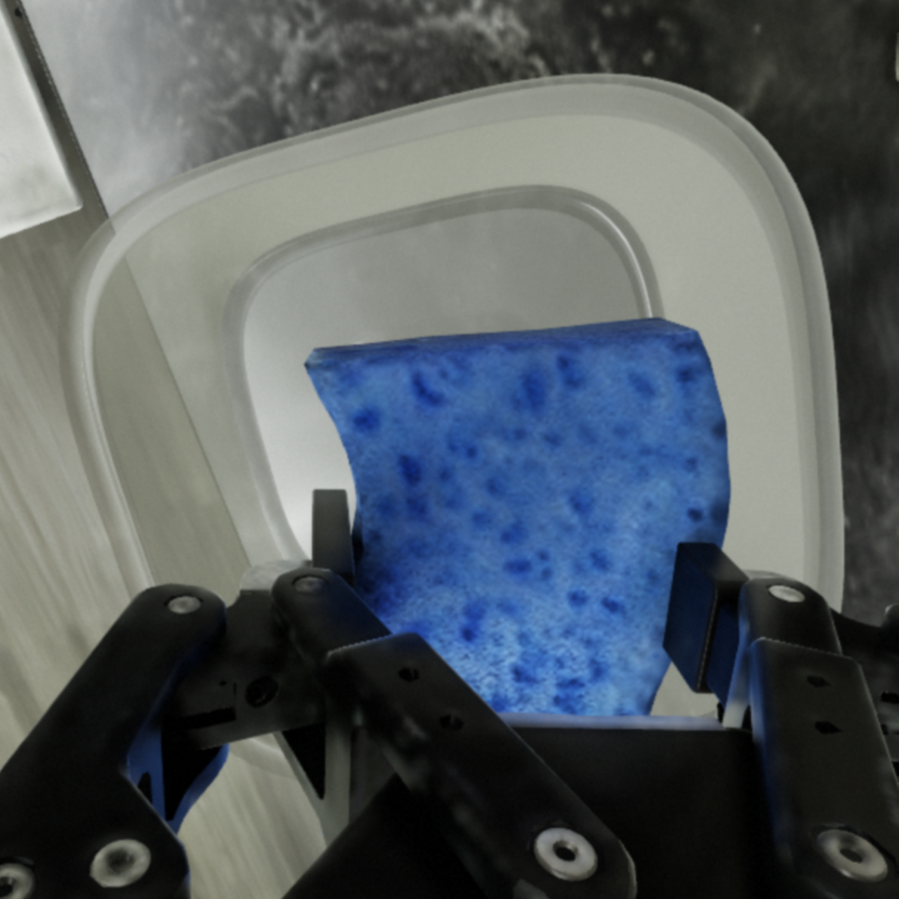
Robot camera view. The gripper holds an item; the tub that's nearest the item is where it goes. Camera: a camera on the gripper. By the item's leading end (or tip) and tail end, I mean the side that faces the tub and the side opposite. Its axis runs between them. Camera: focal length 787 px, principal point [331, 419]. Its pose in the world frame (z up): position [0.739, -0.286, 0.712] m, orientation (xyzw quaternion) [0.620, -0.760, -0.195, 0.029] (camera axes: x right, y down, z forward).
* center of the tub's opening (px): [431, 494]
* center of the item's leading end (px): [488, 592]
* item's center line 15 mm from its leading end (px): [500, 628]
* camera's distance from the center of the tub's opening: 19.6 cm
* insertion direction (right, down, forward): [0.20, -0.33, 0.92]
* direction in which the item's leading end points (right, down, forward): [0.02, -0.27, 0.96]
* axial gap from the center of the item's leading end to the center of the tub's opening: 24.6 mm
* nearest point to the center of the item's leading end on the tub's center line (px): [422, 541]
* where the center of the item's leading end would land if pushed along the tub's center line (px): [489, 539]

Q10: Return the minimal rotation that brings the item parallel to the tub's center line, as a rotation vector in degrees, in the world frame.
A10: [-11, -2, 0]

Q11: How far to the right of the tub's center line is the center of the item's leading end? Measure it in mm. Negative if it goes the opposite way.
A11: +15.2

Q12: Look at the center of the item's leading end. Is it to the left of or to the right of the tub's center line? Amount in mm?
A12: right, 15.2 mm

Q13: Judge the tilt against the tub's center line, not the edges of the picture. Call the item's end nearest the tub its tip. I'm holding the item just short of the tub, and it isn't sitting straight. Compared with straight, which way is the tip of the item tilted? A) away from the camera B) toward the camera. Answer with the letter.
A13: A

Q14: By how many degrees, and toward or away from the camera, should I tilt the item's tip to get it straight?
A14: 4 degrees, toward the camera.

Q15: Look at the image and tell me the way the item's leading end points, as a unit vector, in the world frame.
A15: [-0.03, 0.19, -0.98]

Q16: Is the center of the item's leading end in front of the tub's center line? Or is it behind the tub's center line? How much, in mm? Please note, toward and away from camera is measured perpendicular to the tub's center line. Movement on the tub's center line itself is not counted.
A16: behind, 10.3 mm

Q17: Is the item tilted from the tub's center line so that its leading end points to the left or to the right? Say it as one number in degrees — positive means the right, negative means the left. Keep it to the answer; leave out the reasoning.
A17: -10

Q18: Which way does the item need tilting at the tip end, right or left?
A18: Right

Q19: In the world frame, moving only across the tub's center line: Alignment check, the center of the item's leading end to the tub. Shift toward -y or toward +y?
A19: +y

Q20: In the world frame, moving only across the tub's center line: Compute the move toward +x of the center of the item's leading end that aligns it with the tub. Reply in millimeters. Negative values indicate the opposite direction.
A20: +14.0
